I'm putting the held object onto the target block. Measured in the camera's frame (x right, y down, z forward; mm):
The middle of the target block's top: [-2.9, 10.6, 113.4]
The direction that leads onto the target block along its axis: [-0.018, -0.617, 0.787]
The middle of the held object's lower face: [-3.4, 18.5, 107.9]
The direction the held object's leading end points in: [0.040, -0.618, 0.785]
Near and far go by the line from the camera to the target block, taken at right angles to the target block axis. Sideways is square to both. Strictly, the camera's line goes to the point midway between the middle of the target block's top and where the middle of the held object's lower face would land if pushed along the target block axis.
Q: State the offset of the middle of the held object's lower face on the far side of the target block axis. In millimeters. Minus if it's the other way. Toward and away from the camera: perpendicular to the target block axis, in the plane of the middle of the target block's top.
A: +2.8

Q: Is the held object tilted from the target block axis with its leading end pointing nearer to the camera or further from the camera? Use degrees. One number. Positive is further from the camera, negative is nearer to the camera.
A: 0

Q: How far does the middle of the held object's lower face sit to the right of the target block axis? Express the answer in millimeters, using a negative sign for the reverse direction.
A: -0.6

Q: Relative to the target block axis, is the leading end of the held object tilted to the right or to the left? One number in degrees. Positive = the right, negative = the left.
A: +3
